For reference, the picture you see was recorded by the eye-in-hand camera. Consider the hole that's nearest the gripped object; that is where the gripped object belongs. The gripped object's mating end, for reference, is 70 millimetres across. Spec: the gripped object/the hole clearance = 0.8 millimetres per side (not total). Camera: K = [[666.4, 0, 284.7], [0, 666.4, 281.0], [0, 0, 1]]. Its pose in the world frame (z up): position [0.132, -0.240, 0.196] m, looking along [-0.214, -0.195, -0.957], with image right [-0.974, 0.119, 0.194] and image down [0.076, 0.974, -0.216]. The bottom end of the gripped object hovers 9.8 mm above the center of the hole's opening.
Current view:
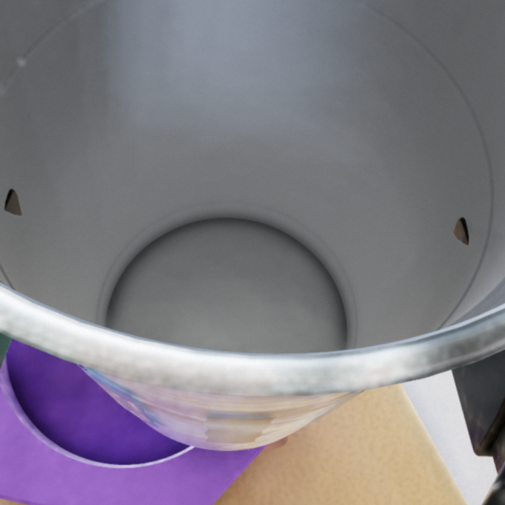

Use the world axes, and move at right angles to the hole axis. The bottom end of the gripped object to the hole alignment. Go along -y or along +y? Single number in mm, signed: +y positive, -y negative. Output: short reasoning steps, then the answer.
Move right ≈ -26.4 mm, along [-0.99, 0.12, 0.00]
Move down in the image ≈ 1.6 mm, along [0.12, 0.99, 0.00]
y: -26.4 × 0.12 + 1.6 × 0.99 = -1.6 mm
Final answer: -1.6
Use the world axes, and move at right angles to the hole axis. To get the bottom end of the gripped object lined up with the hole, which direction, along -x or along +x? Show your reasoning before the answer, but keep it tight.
Move right ≈ -26.4 mm, along [-0.99, 0.12, 0.00]
Move down in the image ≈ 1.6 mm, along [0.12, 0.99, 0.00]
x: -26.4 × -0.99 + 1.6 × 0.12 = 26.3 mm
Final answer: +x
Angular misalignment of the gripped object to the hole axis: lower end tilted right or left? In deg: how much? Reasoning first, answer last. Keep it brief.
Lower end at (228, 326)
50 mm back along its center line: (235, 245)
If it were straight, that would be at (256, 288)
The difference has a component of 20.5 px left
At about 4.9 px/mm, that's 20.5 / 4.9 = 4.2 mm
Its rear end leans asin(4.2 / 50) = 5° that way, so its lower end points right
Final answer: right, 5 degrees
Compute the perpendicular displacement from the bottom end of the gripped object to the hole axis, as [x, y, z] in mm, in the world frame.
[26.4, -1.6, 0.0]
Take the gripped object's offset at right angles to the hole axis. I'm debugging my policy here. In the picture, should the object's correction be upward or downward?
Downward
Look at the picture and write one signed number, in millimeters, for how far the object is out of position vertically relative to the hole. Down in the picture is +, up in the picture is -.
-1.6 mm
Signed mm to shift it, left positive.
26.4 mm
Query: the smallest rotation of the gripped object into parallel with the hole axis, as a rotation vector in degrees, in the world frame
[-11, -4, 0]
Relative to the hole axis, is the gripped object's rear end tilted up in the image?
yes
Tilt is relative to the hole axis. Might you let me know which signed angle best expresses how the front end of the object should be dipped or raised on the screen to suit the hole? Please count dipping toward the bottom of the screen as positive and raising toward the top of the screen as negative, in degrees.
-11°
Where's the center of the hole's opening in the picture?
(129, 334)
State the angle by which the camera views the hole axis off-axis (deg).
8 degrees
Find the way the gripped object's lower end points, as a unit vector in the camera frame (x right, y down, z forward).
[-0.11, 0.39, 0.91]
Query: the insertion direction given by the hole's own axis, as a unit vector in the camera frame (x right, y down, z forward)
[-0.19, 0.22, 0.96]
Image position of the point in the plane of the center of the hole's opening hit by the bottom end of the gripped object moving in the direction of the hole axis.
(224, 331)
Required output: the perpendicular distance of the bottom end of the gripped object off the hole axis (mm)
26.4 mm
